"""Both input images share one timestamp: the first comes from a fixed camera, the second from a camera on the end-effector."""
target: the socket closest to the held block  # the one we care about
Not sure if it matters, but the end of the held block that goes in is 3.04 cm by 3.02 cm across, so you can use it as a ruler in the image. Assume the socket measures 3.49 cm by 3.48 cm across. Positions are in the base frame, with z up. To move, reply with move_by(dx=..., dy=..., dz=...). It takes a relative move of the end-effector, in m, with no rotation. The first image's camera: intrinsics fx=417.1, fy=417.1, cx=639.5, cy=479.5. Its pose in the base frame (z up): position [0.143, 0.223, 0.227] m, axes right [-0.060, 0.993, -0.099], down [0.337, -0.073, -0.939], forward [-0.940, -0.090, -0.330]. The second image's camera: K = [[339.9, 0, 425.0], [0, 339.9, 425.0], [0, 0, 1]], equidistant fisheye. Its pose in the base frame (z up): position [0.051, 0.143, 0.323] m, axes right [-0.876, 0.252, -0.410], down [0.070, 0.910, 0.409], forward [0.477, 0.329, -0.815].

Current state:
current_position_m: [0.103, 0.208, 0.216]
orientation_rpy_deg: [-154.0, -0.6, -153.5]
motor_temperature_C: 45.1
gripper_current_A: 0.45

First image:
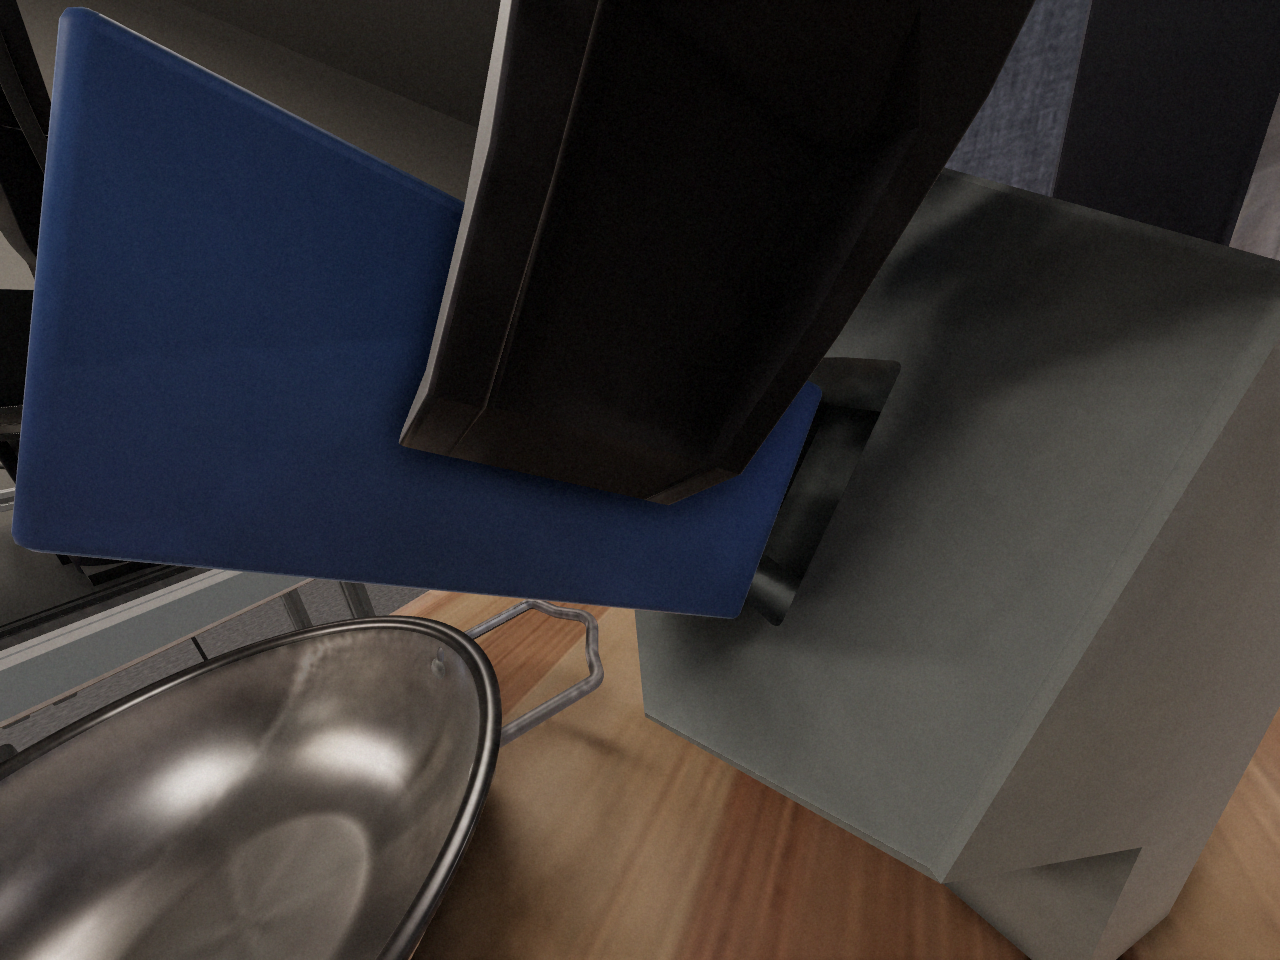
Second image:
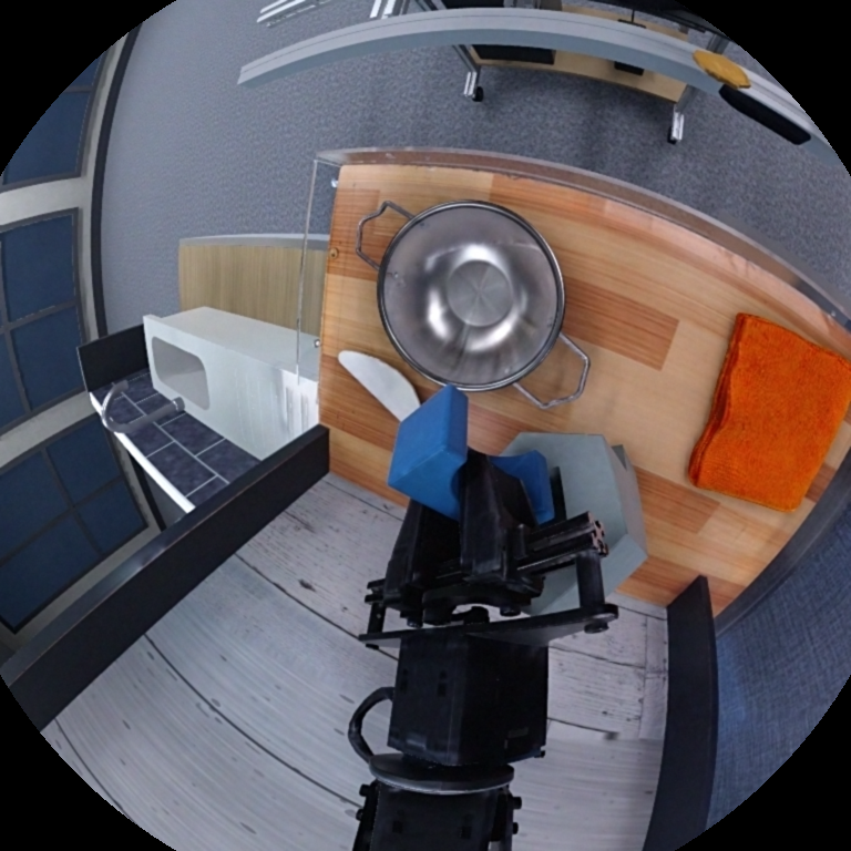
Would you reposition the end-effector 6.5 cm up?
move_by(dx=0.000, dy=0.000, dz=0.065)
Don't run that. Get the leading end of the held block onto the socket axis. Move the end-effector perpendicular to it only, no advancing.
move_by(dx=-0.001, dy=0.002, dz=0.003)
